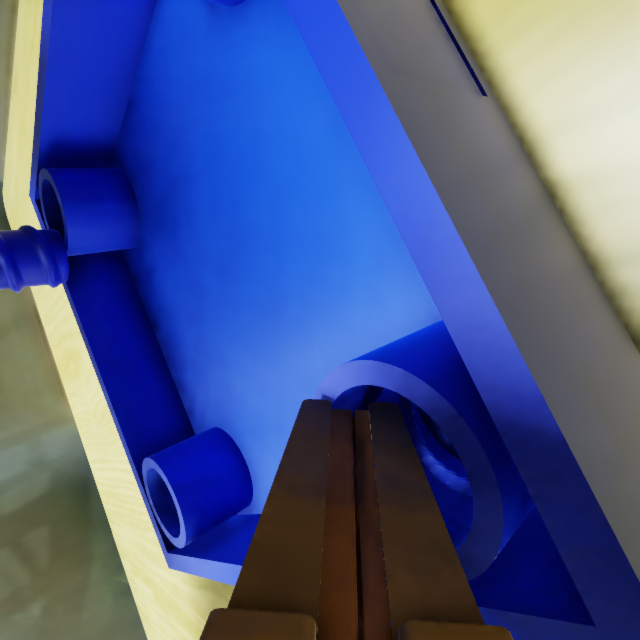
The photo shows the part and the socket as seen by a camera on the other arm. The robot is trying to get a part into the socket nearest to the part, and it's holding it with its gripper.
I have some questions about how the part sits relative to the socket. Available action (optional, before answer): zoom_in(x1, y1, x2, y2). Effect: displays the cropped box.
zoom_in(0, 130, 260, 390)
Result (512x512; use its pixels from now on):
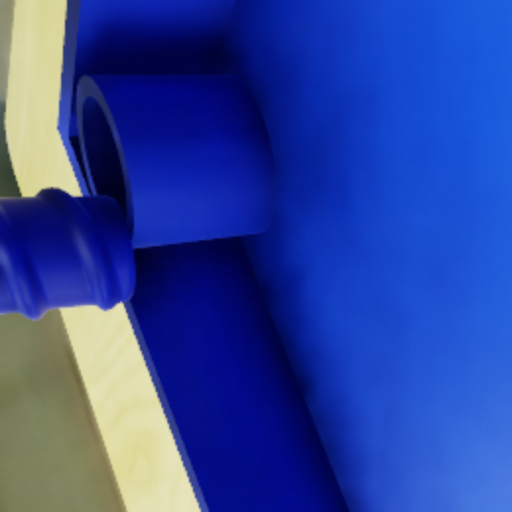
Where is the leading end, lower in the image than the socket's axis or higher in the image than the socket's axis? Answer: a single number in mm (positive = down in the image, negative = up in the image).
16
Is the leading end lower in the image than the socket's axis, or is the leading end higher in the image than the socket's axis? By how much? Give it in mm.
16 mm lower
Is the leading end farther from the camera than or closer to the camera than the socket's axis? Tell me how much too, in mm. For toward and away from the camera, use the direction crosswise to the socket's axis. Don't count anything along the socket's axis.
0 mm
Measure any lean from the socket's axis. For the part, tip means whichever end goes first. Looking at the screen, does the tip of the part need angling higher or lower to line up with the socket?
Higher
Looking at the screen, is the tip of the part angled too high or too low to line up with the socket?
Too low
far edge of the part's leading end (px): (105, 248)
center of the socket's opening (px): (104, 165)
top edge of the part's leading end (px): (110, 194)
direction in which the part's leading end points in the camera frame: [0.72, -0.17, 0.68]
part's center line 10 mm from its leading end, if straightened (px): (57, 257)
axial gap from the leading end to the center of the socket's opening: 1 mm
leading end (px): (119, 249)
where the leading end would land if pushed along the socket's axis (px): (124, 249)
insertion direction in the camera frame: [0.72, -0.24, 0.65]
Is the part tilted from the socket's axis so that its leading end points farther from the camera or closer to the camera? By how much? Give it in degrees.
1° farther
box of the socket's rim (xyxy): [82, 95, 127, 231]
